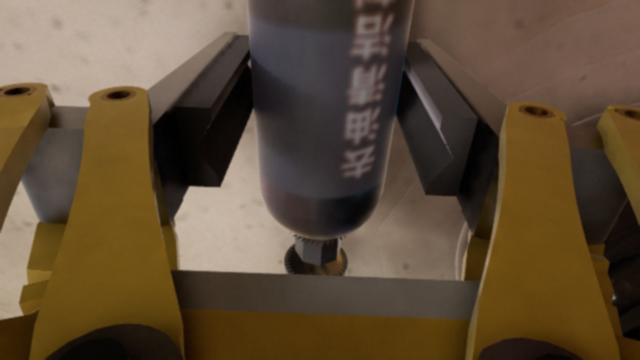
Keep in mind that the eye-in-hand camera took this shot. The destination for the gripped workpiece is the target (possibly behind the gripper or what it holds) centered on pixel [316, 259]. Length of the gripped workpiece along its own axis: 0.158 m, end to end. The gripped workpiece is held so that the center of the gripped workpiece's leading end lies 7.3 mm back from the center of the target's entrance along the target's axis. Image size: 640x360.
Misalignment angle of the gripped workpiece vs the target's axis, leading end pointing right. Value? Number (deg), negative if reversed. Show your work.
Leading end at (318, 248)
50 mm back along its center line: (322, 155)
If it were straight, that would be at (322, 156)
The difference has a component of 0.1 px right
At about 2.62 px/mm, that's 0.1 / 2.62 = 0.0 mm
Its tail end leans asin(0.0 / 50) = 0° that way
Answer: 0
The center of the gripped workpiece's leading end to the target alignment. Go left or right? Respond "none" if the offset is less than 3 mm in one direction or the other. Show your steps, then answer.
Leading end at (318, 248), target at (316, 259)
Gap along the axis ≈ 7.3 mm
Pushed straight in, it lands at (317, 259)
Its miss has a component of 1.4 px right
Scale that way ≈ 2.14 px/mm
Offset = 1.4 / 2.14 = 0.7 mm
Answer: none
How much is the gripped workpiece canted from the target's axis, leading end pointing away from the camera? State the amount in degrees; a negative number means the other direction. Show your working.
Leading end at (318, 248)
50 mm back along its center line: (322, 155)
If it were straight, that would be at (322, 156)
The difference has a component of 1.0 px farther from the camera
At about 1.41 px/mm, that's 1.0 / 1.41 = 0.7 mm
Its tail end leans asin(0.7 / 50) = 1° that way, so its leading end points closer to the camera
Answer: -1
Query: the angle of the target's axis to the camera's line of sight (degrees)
42
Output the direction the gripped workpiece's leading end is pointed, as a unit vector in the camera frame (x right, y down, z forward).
[-0.04, 0.82, 0.58]
